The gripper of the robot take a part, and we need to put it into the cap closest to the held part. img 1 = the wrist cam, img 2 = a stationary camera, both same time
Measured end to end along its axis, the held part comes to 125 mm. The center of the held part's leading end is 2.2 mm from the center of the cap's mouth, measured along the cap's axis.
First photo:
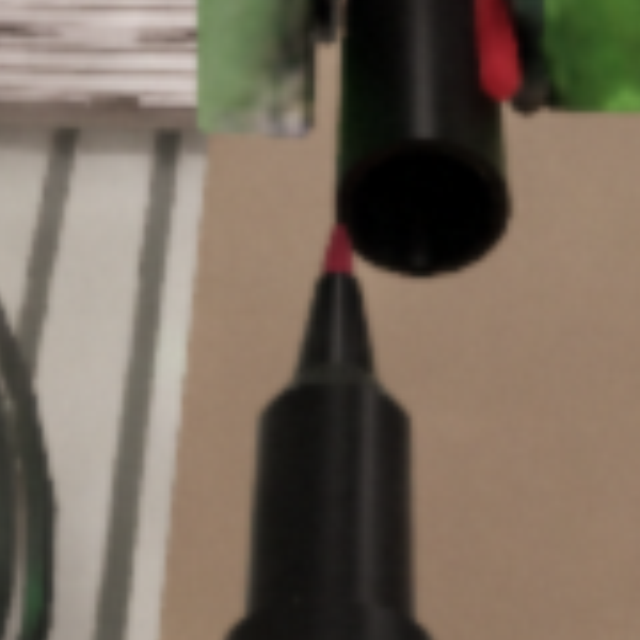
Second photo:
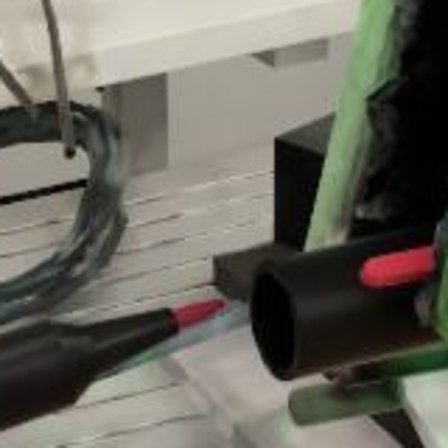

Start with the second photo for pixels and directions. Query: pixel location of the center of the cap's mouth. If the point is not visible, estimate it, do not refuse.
(273, 321)
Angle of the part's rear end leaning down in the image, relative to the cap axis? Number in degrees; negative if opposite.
+6
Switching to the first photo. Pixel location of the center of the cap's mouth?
(422, 209)
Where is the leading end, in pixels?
(339, 226)
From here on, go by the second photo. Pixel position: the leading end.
(225, 302)
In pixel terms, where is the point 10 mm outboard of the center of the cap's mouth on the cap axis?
(163, 347)
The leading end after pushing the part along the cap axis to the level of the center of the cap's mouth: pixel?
(249, 296)
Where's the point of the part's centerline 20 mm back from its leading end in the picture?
(16, 376)
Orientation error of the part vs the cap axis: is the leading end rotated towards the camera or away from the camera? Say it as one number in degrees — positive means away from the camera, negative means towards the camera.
-3
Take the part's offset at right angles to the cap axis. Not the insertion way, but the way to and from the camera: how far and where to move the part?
4.3 mm closer to the camera
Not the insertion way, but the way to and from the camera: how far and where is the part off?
4.3 mm too far from the camera
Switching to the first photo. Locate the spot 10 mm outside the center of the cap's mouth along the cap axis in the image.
(425, 315)
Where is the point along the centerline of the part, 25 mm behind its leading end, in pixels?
(331, 562)
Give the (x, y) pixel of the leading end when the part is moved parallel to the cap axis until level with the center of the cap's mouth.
(339, 203)
